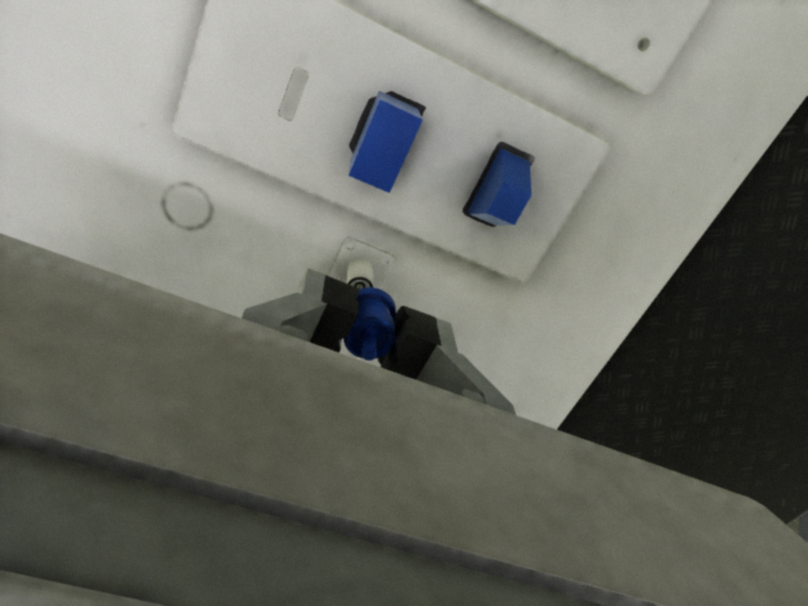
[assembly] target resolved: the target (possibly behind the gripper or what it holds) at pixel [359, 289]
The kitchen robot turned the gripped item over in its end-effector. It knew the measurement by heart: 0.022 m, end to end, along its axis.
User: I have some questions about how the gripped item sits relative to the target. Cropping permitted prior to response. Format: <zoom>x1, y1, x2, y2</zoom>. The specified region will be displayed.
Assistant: <zoom>310, 240, 440, 370</zoom>
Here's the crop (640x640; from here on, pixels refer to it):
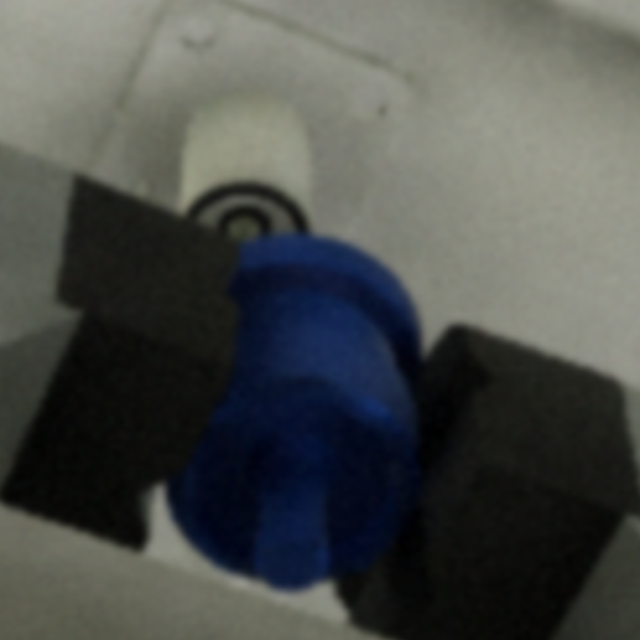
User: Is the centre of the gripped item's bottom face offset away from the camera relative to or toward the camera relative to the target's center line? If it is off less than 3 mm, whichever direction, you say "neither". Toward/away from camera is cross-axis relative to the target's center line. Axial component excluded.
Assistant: neither
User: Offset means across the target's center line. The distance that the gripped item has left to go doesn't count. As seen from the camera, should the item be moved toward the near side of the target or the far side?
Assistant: far
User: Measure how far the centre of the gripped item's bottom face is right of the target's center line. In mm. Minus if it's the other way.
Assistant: 3.0
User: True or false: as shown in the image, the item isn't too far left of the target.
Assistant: True
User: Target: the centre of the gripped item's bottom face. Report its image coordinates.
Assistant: [294, 340]
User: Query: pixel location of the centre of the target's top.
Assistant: [244, 245]
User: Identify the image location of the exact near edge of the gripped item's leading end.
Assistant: [296, 228]
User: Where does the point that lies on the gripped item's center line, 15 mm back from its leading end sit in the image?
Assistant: [292, 487]
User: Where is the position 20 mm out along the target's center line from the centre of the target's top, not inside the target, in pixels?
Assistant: [239, 405]
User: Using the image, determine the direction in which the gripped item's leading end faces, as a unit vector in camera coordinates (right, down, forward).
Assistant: [-0.04, -0.51, 0.86]
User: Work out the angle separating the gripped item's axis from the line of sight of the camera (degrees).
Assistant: 31.2°
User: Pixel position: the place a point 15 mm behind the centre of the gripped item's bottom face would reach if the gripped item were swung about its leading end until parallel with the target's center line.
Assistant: [295, 478]
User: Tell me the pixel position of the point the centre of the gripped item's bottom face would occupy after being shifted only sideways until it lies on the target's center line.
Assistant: [240, 374]
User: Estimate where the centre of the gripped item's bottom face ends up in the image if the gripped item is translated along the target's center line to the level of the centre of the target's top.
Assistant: [293, 213]
